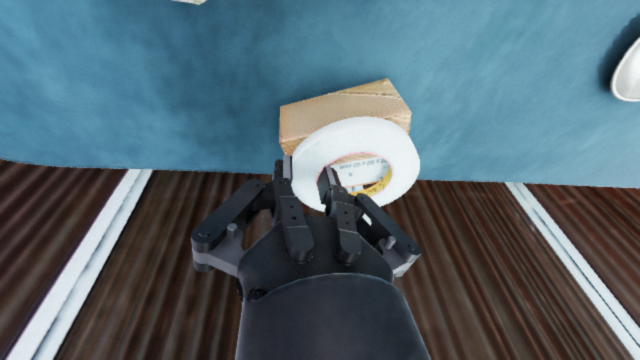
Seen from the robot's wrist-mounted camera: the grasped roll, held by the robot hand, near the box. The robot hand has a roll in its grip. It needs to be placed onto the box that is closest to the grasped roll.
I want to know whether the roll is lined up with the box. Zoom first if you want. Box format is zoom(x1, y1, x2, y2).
zoom(230, 30, 510, 310)
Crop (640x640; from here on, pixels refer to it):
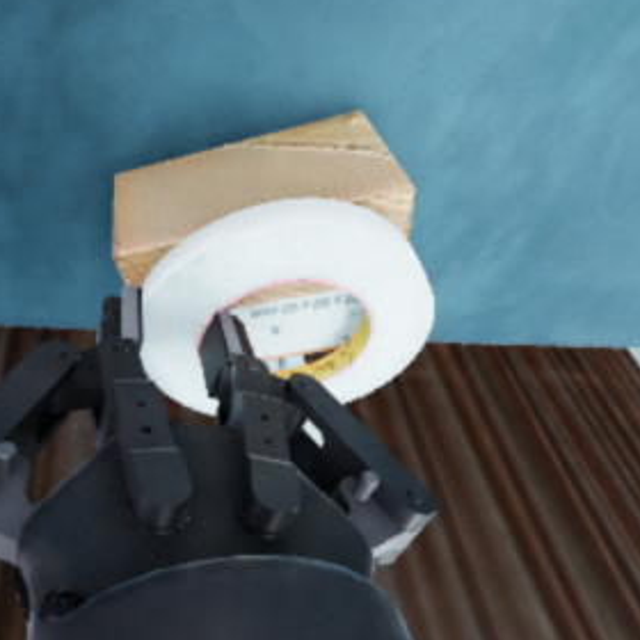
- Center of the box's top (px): (271, 302)
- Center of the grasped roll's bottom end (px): (278, 321)
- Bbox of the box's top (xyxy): [108, 187, 417, 380]
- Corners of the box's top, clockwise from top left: (108, 254), (417, 187), (399, 339), (170, 380)
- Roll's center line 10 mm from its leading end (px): (281, 340)
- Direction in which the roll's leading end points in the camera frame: [-0.04, -0.79, 0.61]
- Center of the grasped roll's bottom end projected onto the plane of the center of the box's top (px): (276, 310)
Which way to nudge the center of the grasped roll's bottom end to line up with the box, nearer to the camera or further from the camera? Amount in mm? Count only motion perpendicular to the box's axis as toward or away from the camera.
Nearer, 6.2 mm
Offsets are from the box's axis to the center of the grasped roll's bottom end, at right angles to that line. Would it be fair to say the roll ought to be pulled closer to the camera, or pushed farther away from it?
pulled
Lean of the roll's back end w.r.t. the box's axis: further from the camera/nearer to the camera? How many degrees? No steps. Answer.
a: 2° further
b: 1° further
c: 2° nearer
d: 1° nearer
a
